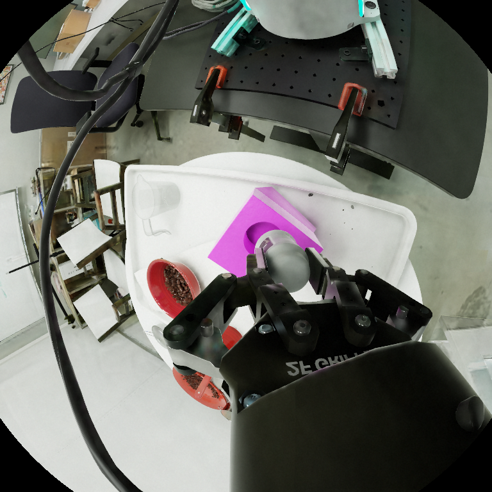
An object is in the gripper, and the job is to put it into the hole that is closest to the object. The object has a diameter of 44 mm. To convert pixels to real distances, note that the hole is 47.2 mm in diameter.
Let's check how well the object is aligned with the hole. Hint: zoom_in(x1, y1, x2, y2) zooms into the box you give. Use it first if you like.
zoom_in(200, 200, 360, 360)
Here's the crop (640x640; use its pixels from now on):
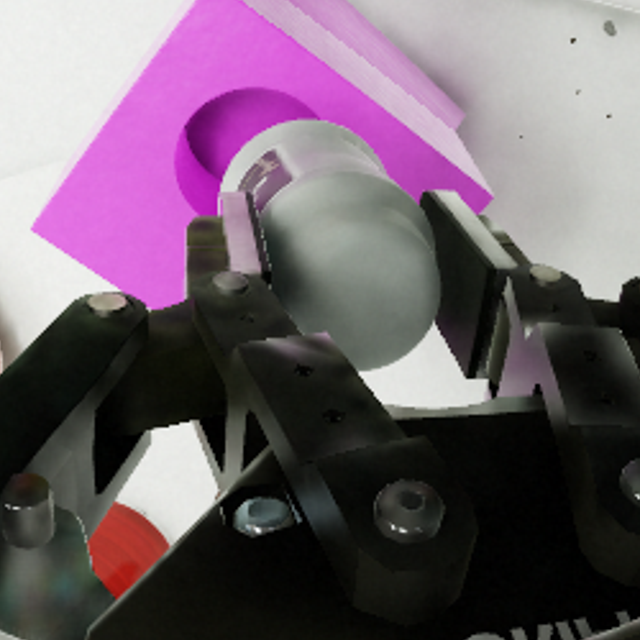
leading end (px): (304, 205)
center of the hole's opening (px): (254, 164)
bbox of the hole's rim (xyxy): [174, 87, 334, 236]
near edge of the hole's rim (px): (249, 87)
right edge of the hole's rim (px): (335, 160)
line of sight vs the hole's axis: 22°
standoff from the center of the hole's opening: 34.7 mm
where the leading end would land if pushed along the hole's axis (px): (299, 154)
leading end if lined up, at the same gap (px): (253, 216)
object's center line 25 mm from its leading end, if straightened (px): (309, 252)
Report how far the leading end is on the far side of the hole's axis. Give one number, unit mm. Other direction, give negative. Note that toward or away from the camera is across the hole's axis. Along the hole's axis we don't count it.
-2.6
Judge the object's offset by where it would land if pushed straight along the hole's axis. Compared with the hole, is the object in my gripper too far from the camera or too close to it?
It's too close to the camera.
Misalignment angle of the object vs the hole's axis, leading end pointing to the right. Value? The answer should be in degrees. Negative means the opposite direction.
-7
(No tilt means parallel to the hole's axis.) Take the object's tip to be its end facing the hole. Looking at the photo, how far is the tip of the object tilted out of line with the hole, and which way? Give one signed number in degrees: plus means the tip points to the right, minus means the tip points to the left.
-7°
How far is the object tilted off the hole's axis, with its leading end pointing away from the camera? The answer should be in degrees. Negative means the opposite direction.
11
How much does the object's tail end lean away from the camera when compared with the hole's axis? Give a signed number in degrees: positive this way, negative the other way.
-11
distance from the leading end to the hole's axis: 13.3 mm
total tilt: 13°
